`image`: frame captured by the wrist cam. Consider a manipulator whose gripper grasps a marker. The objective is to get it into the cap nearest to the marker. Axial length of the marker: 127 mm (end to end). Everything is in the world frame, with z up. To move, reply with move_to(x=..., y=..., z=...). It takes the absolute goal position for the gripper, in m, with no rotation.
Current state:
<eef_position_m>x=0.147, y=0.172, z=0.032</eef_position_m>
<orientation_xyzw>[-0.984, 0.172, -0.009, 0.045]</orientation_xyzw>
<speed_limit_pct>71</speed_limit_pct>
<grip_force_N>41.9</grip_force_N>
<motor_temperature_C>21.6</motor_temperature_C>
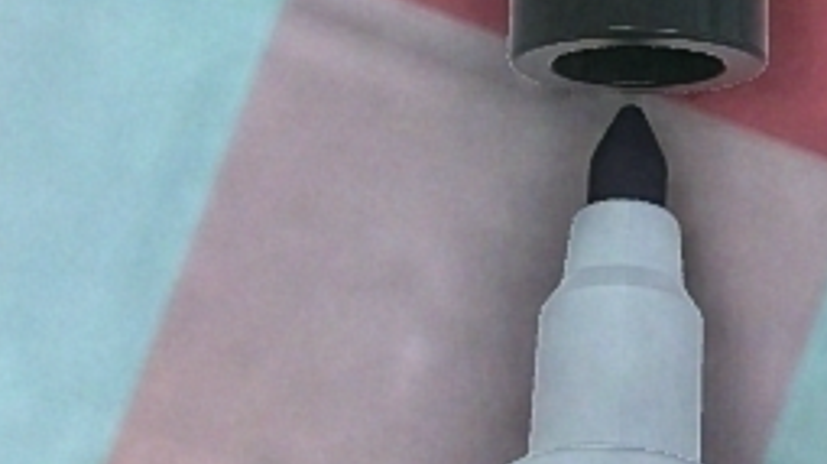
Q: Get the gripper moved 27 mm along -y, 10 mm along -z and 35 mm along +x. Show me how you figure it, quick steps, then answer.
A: Now at x=0.147, y=0.172, z=0.032
Move by x=0.035, y=-0.027, z=-0.010
x: 0.147 + 0.035 = 0.182
y: 0.172 - 0.027 = 0.145
z: 0.032 - 0.010 = 0.022
Final answer: move_to(x=0.182, y=0.145, z=0.022)
